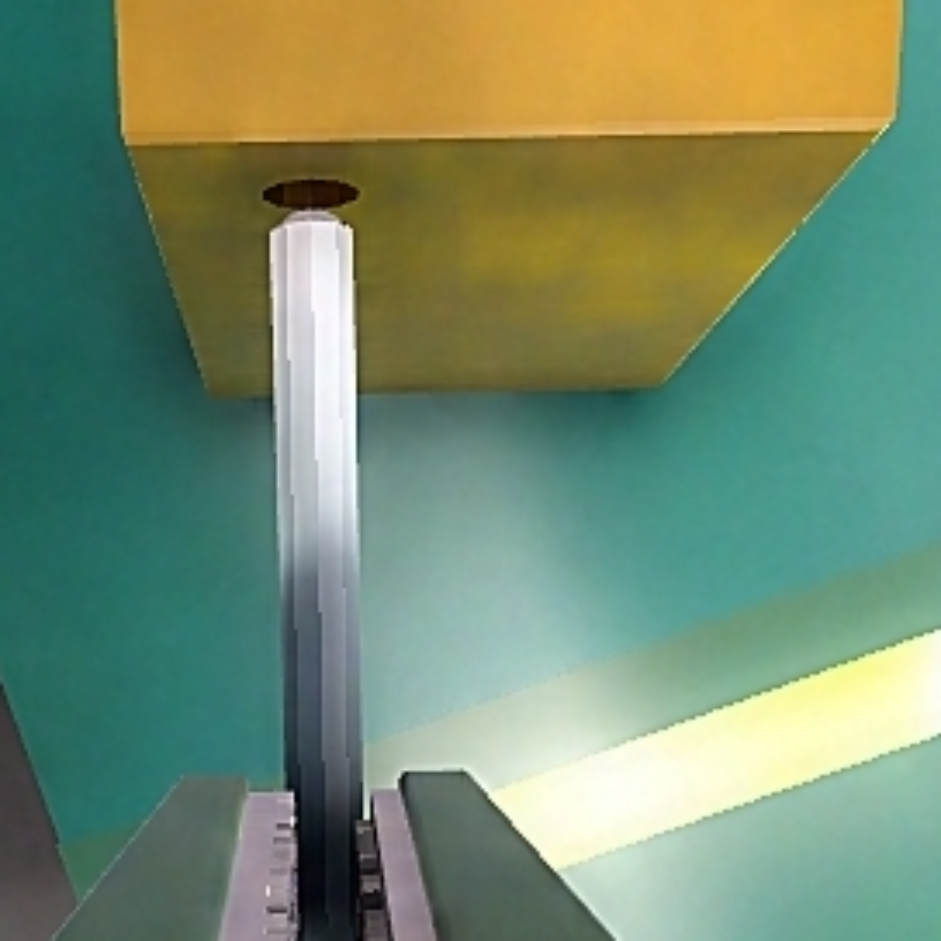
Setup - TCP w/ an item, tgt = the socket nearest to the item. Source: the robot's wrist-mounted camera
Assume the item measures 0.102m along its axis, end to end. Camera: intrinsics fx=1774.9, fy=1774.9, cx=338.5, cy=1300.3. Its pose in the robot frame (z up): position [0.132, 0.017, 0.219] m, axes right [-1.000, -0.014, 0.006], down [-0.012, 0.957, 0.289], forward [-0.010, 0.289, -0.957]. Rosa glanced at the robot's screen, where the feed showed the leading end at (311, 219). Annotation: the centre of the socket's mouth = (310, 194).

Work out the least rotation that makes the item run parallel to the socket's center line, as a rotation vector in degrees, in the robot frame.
[-5, 0, 0]
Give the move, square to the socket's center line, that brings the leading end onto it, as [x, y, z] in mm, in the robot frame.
[0.0, 0.0, -4.2]
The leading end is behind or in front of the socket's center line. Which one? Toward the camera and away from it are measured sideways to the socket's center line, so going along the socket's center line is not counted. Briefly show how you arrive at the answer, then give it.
Leading end at (311, 219), socket at (310, 194)
Gap along the axis ≈ 2.6 mm
Pushed straight in, it lands at (310, 174)
Its miss has a component of 20.4 px toward the viewer
Scale that way ≈ 4.81 px/mm
Offset = 20.4 / 4.81 = 4.2 mm
=> In front
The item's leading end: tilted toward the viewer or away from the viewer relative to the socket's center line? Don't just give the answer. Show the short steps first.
If it were straight, the item would be seen about 75° from end-on
It's seen about 70° from end-on
Its back end leans 75 - 70 = 5° toward the viewer, so its leading end points away from the viewer
=> Away
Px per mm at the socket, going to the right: 15.1
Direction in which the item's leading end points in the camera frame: [-0.02, -0.98, -0.20]
